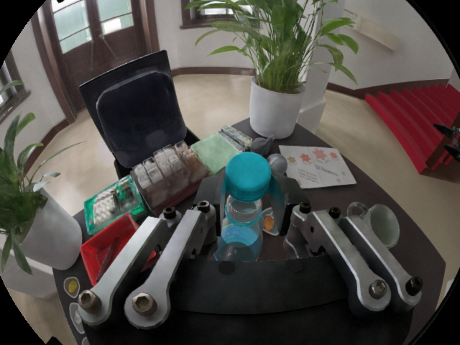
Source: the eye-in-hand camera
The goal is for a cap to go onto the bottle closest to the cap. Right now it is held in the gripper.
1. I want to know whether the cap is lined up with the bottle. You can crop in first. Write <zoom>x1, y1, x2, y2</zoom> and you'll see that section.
<zoom>200, 130, 300, 230</zoom>
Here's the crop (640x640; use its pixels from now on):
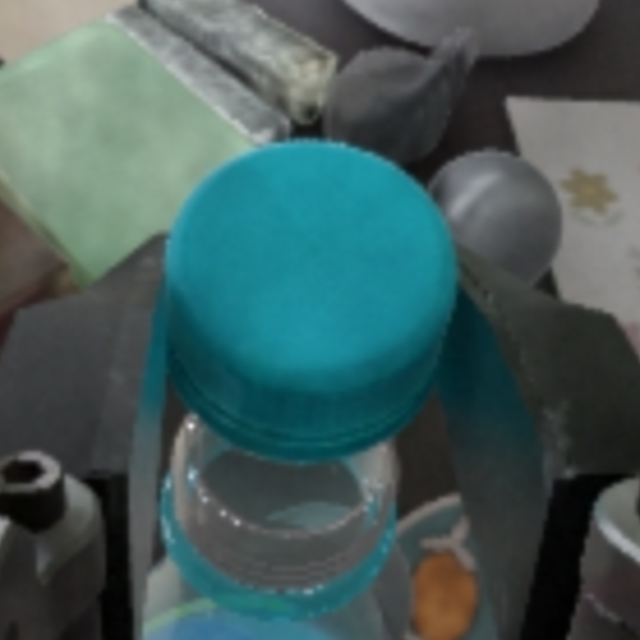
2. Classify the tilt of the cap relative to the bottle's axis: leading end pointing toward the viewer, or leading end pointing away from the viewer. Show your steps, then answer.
Leading end at (302, 331)
10 mm back along its center line: (309, 287)
If it were straight, that would be at (310, 275)
The difference has a component of 11.5 px toward the viewer
At about 7.39 px/mm, that's 11.5 / 7.39 = 1.6 mm
Its rear end leans asin(1.6 / 10) = 9° that way, so its leading end points away from the viewer
Answer: away
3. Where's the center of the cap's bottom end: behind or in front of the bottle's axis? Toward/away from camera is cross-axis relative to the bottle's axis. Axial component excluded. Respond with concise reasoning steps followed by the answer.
Leading end at (302, 331), bottle at (288, 448)
Gap along the axis ≈ 7.4 mm
Pushed straight on, it lands at (297, 367)
Its miss has a component of 80.9 px away from the viewer
Scale that way ≈ 7.31 px/mm
Offset = 80.9 / 7.31 = 11.1 mm
Answer: behind
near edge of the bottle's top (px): (273, 544)
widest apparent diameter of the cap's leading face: 283 px
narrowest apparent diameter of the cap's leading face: 252 px
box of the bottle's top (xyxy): [183, 360, 394, 545]
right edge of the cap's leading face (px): (442, 351)
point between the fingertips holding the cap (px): (298, 259)
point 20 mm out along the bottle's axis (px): (305, 346)
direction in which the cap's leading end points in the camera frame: [0.02, 0.50, 0.86]
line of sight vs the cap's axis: 27 degrees
